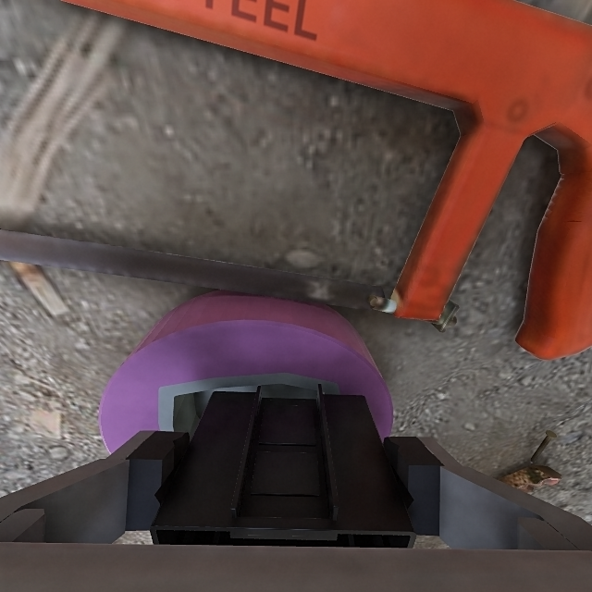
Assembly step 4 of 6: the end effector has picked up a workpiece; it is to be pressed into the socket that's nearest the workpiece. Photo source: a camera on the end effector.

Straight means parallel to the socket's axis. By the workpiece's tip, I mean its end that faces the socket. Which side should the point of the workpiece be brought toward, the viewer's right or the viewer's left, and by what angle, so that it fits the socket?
The viewer's left, 4°

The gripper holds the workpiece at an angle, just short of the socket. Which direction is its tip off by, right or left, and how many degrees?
Right, 4 degrees

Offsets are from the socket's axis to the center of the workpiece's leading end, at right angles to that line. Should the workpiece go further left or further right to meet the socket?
left

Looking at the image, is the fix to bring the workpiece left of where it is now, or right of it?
The fix is to bring it left.

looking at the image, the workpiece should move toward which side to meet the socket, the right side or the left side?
the left side

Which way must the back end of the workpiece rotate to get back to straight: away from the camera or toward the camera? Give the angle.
Away from the camera, 7°

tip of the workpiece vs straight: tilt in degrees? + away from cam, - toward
+7°

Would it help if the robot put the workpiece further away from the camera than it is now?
Yes

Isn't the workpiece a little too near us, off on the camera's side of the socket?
Yes

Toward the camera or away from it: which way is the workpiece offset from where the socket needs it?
Toward
